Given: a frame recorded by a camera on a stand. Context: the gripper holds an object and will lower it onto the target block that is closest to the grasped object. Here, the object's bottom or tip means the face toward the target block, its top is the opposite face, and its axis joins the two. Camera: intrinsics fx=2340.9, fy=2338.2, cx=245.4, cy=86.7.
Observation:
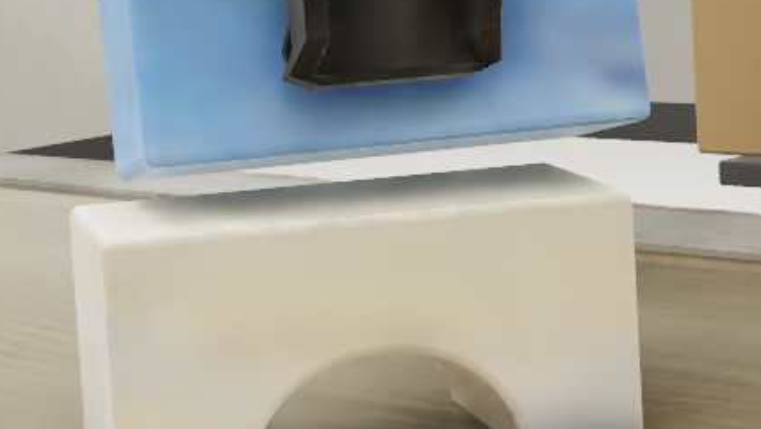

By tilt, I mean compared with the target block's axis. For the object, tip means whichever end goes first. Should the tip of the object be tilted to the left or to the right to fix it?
The tip should be tilted to the left.
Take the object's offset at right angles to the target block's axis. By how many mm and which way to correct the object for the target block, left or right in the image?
4 mm left
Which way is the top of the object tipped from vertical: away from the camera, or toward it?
away
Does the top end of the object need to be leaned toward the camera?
Yes
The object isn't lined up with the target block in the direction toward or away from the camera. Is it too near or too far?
Too far
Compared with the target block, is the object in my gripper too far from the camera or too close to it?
It's too far from the camera.
